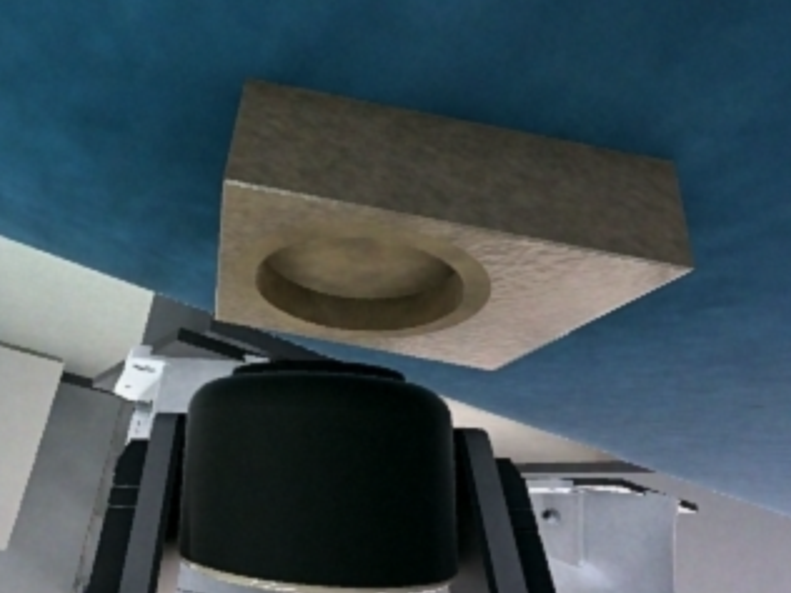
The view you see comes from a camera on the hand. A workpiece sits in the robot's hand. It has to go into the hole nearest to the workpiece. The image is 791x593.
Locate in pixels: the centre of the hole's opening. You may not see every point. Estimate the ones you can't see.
(355, 292)

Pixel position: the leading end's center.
(316, 375)

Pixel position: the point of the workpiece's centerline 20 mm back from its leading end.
(315, 464)

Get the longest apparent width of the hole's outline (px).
211

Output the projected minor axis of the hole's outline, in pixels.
93

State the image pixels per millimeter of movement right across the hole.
3.4

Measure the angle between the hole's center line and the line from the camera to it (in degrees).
64

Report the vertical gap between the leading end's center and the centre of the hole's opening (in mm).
34.8

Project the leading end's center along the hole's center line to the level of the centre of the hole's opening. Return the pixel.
(331, 247)

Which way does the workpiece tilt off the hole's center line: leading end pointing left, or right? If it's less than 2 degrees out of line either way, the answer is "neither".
Left

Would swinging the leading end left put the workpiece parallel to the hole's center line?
No

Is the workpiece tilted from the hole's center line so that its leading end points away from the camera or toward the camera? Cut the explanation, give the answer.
Toward

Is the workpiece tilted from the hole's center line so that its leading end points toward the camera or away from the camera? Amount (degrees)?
8 degrees toward

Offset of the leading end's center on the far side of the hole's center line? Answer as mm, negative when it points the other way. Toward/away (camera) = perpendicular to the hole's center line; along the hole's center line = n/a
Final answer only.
-25.0

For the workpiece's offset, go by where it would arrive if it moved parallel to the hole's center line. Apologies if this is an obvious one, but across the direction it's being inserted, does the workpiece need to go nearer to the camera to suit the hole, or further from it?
further
